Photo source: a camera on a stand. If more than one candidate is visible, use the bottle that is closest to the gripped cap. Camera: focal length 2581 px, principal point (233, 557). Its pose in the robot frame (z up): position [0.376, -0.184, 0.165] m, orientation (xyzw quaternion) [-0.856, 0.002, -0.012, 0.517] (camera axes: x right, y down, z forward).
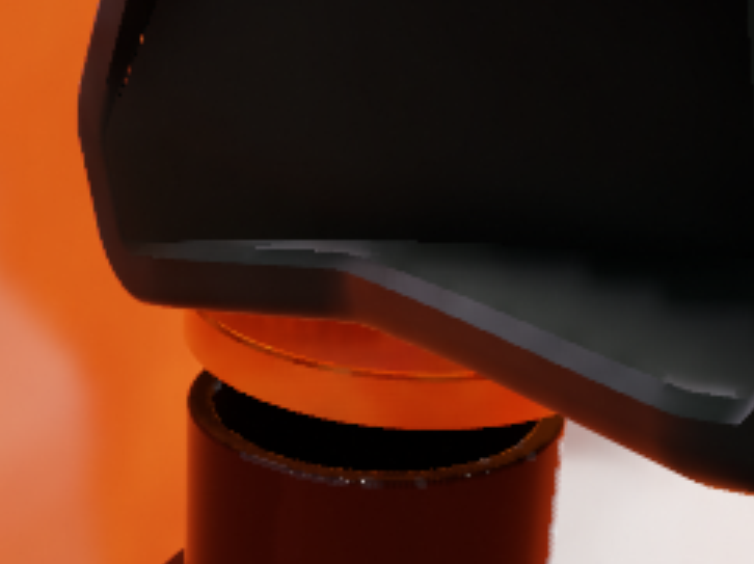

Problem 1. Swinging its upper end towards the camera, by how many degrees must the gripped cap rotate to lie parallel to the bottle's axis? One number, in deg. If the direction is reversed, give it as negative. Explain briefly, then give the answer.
If it were straight, the gripped cap would be seen about 67° from end-on
It's seen about 66° from end-on
Its upper end leans 67 - 66 = 1° nearer to the camera, so its bottom points further from the camera
Answer: -1

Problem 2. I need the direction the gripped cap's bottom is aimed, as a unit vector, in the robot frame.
[-0.01, 0.02, -1.00]

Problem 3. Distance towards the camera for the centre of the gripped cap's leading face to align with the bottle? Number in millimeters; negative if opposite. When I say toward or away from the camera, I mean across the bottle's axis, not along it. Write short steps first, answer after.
Bottom at (407, 334), bottle at (376, 399)
Gap along the axis ≈ 2.2 mm
Pushed straight on, it lands at (406, 364)
Its miss has a component of 35.9 px further from the camera
Scale that way ≈ 6.3 px/mm
Offset = 35.9 / 6.3 = 5.7 mm
Answer: 5.7

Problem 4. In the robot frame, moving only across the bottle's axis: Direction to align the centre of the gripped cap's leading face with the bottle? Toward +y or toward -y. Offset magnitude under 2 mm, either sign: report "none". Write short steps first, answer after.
Move to the right ≈ -1.8 mm, along [1.00, -0.09, 0.00]
Move further from the camera ≈ -5.7 mm, along [0.09, 1.00, 0.00]
y: -1.8 × -0.09 + -5.7 × 1.0 = -5.5 mm
Answer: -y

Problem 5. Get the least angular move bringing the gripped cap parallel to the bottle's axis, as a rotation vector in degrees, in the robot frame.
[-1, 0, 0]

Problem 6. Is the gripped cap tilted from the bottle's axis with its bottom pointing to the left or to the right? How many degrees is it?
0°

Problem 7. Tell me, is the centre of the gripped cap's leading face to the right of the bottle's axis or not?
Yes

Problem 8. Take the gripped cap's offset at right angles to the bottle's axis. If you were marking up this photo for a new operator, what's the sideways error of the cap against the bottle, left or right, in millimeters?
Right, 1.8 mm

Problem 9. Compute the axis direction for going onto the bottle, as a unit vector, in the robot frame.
[0.00, 0.00, -1.00]
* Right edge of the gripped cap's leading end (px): (634, 346)
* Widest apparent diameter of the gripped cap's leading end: 452 px
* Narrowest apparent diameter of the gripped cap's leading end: 181 px
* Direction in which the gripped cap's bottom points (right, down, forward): [-0.03, 0.88, 0.48]
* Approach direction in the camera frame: [-0.02, 0.89, 0.47]
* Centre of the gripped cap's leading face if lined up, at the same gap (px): (377, 367)
